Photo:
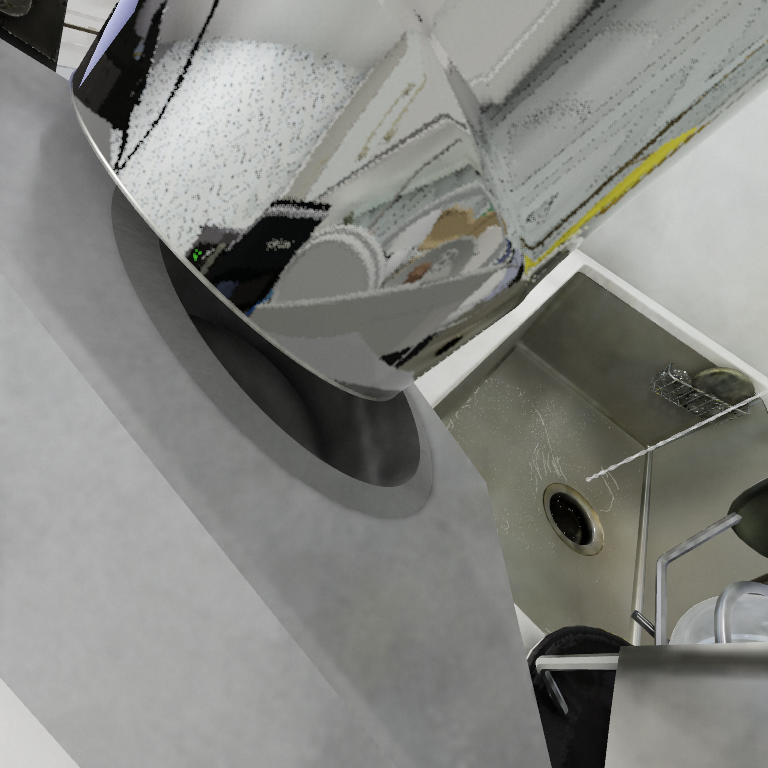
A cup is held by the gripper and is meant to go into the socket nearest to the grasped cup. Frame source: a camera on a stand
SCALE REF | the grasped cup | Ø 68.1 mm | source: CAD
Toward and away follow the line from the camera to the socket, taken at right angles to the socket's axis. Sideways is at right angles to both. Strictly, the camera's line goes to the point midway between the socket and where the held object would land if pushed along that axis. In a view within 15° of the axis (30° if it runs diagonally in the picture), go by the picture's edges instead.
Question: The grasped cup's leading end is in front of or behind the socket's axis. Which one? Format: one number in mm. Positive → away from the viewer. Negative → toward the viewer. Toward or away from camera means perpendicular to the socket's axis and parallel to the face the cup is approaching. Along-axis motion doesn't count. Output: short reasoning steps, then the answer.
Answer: Leading end at (292,261), socket at (328,338)
Gap along the axis ≈ 5.8 mm
Pushed straight in, it lands at (272,279)
Its miss has a component of 2.5 px toward the viewer
Scale that way ≈ 1.56 px/mm
Offset = 2.5 / 1.56 = 1.6 mm
=> -1.6
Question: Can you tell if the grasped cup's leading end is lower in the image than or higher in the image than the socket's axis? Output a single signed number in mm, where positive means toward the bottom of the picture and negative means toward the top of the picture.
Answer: -16.5
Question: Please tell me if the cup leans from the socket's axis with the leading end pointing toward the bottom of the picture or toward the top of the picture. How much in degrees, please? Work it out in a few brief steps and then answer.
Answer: Leading end at (292,261)
50 mm back along its center line: (513,43)
If it were straight, that would be at (517,49)
The difference has a component of 7.9 px toward the top of the picture
At about 7.49 px/mm, that's 7.9 / 7.49 = 1.1 mm
Its back end leans asin(1.1 / 50) = 1° that way, so its leading end points toward the bottom of the picture
=> down, 1°
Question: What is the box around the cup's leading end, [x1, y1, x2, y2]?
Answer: [69, 70, 397, 402]
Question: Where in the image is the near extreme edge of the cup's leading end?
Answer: (201,286)
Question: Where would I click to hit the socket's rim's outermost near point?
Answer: (276,424)
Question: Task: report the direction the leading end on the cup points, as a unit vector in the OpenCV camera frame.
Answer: [-0.77, 0.57, 0.28]
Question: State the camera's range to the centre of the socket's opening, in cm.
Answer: 7.3 cm
